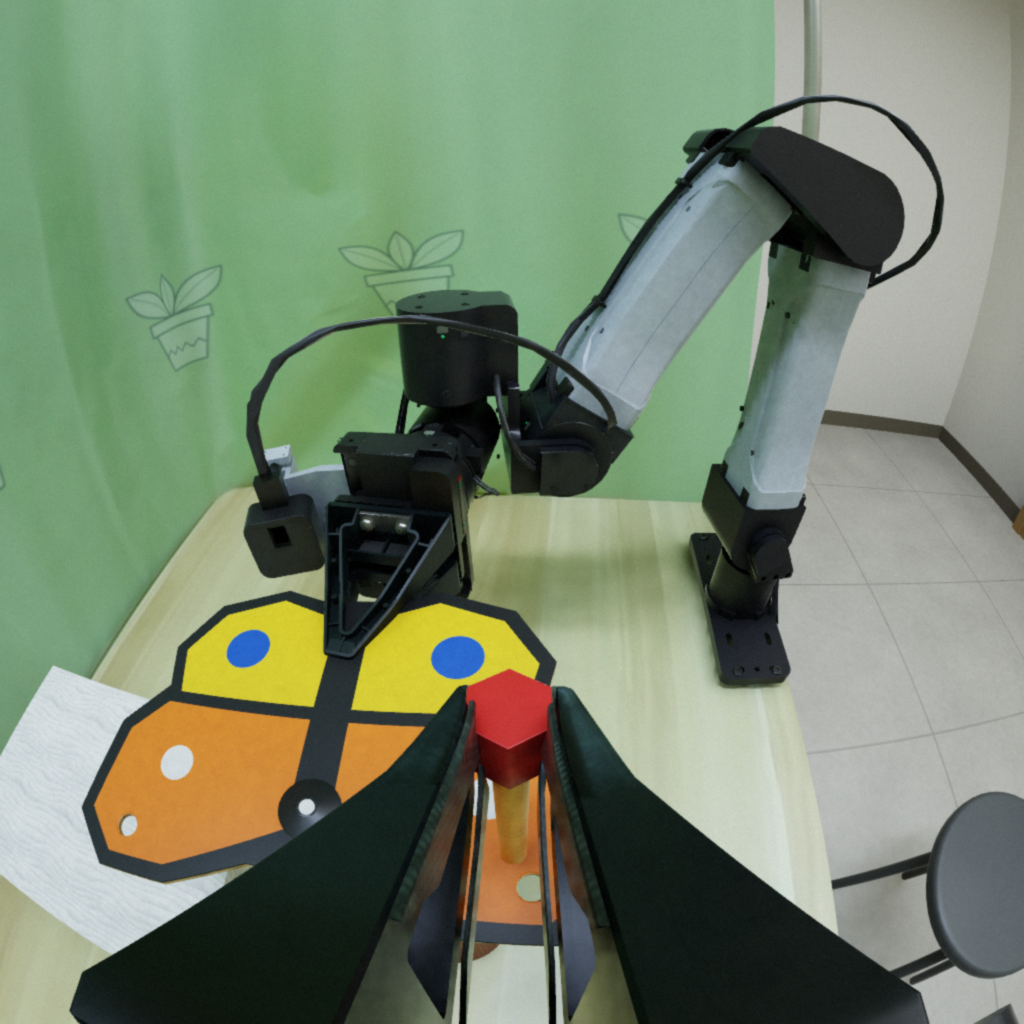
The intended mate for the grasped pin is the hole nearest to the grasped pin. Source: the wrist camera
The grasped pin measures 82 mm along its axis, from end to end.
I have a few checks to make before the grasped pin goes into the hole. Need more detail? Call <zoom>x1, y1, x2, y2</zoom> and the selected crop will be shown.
<zoom>450, 790, 600, 940</zoom>
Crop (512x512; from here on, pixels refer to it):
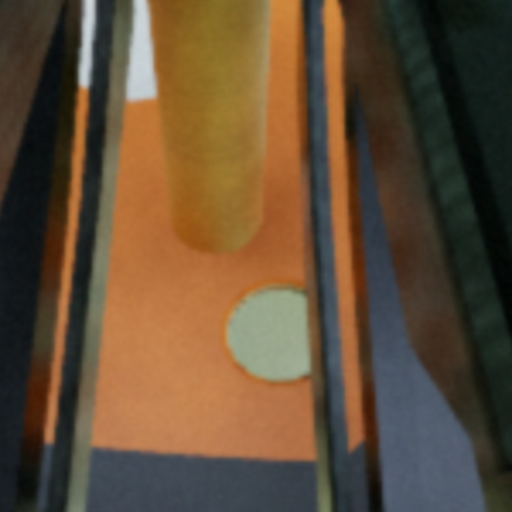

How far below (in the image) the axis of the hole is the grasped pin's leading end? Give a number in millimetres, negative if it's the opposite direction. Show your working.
Leading end at [215, 217], hole at [280, 332]
Gap along the axis ≈ 10.9 mm
Pushed straight in, it lands at [218, 244]
Its miss has a component of 88.1 px up in the image
Scale that way ≈ 9.91 px/mm
Offset = 88.1 / 9.91 = 8.9 mm
Answer: -8.9

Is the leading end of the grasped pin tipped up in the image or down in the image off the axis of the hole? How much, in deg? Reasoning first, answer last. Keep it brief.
Leading end at [215, 217]
30 mm back along its center line: [211, 97]
If it were straight, that would be at [206, 122]
The difference has a component of 25.0 px up in the image
At about 12.36 px/mm, that's 25.0 / 12.36 = 2.0 mm
Its top leans asin(2.0 / 30) = 4° that way, so its leading end points down in the image
Answer: down, 4°
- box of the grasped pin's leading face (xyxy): [169, 177, 261, 258]
